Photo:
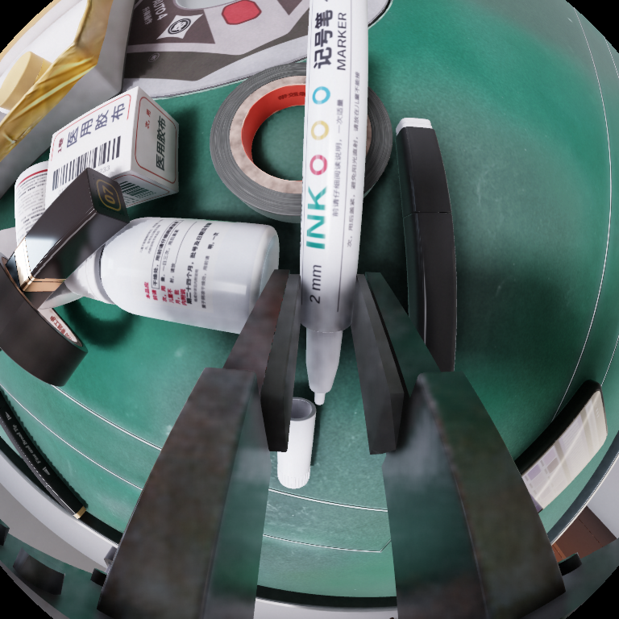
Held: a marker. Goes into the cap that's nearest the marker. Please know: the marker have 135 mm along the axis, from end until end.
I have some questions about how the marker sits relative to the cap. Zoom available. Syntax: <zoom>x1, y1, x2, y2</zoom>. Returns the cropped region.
<zoom>250, 300, 400, 450</zoom>
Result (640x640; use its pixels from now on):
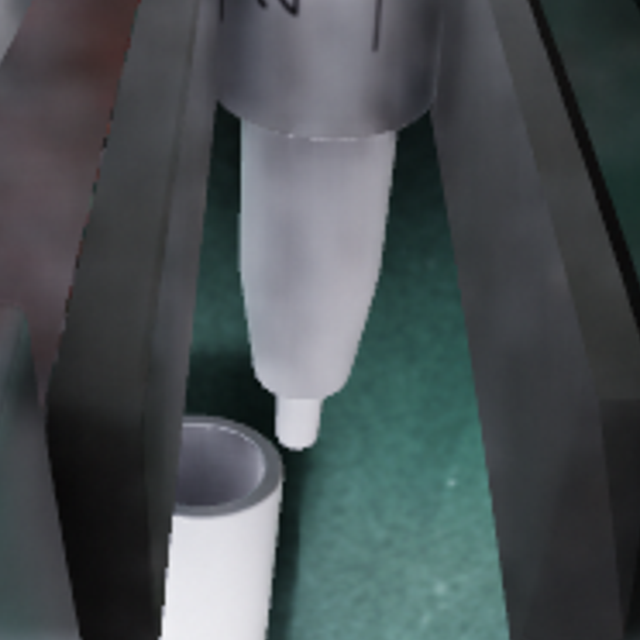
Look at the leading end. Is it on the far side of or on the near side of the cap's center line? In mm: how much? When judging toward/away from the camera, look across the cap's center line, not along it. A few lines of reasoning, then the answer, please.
Leading end at [296, 444], cap at [197, 463]
Gap along the axis ≈ 6.1 mm
Pushed straight in, it lands at [290, 501]
Its miss has a component of 32.0 px to the near side
Scale that way ≈ 7.37 px/mm
Offset = 32.0 / 7.37 = 4.3 mm
So: Near side, 4.3 mm
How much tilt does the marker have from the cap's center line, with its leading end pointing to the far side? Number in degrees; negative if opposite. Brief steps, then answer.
If it were straight, the marker would be seen about 53° from end-on
It's seen about 46° from end-on
Its tail end leans 53 - 46 = 7° to the near side, so its leading end points to the far side
So: 7
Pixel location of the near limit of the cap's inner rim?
[192, 505]
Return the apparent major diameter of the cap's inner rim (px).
130 px
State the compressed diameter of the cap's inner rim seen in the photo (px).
79 px
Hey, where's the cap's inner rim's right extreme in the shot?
[263, 467]
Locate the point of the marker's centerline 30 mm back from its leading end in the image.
[320, 116]
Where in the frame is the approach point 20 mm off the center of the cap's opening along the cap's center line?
[206, 261]
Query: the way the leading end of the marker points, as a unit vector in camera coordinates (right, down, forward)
[-0.03, 0.91, 0.42]
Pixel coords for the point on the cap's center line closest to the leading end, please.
[200, 407]
